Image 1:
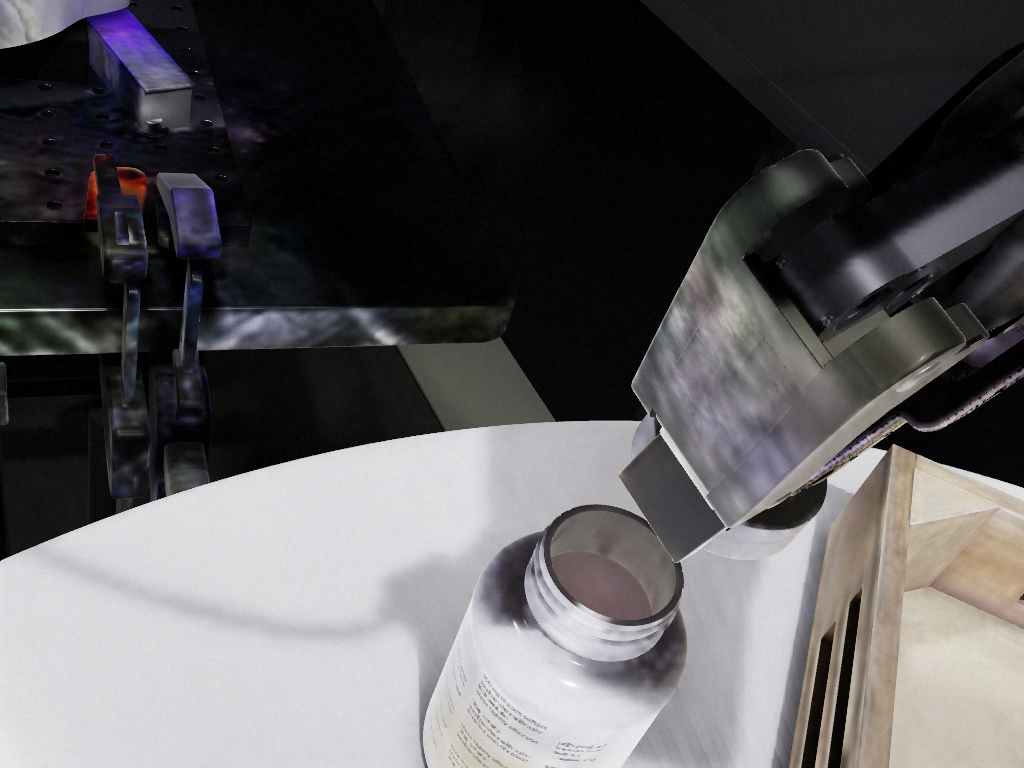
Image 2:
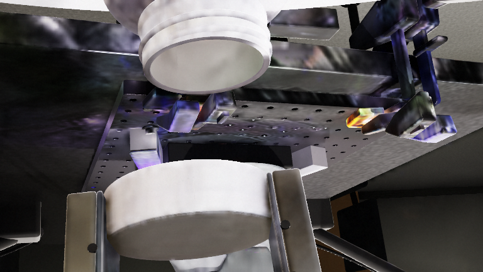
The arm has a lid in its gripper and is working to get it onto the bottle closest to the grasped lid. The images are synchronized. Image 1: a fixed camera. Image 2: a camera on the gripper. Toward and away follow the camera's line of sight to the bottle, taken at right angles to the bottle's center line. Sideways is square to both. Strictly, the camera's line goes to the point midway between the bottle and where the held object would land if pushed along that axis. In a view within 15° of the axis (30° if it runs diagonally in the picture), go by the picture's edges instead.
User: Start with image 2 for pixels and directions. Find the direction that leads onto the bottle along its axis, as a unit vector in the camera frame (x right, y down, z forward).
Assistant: [-0.11, -0.94, 0.33]
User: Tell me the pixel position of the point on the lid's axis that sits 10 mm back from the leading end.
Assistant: (193, 234)
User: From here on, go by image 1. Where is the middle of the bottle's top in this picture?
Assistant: (614, 562)
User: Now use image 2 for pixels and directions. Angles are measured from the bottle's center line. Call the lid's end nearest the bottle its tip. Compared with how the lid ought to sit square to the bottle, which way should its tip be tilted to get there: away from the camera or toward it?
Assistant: Toward it
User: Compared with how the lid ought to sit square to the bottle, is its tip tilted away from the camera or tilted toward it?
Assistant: Away from the camera
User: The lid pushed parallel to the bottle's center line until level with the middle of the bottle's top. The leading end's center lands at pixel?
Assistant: (178, 56)
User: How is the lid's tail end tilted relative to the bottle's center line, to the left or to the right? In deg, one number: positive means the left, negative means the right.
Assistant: +0.2
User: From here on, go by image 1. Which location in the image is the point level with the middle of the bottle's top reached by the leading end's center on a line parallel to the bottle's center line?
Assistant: (658, 575)
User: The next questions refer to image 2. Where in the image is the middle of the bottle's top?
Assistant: (207, 68)
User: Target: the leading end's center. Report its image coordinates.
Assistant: (189, 193)
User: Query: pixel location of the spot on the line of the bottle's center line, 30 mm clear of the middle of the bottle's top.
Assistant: (218, 173)
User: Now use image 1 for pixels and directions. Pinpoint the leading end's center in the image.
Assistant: (717, 477)
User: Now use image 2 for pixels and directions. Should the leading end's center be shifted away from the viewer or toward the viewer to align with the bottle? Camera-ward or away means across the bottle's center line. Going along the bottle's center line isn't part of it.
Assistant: away
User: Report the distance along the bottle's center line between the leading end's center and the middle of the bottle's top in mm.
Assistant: 36.4 mm
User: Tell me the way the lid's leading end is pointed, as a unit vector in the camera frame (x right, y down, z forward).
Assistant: [-0.12, -0.89, 0.43]
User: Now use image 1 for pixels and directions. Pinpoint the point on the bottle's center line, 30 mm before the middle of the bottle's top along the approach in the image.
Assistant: (657, 481)
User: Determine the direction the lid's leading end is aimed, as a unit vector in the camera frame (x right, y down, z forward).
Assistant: [-0.32, 0.62, 0.72]
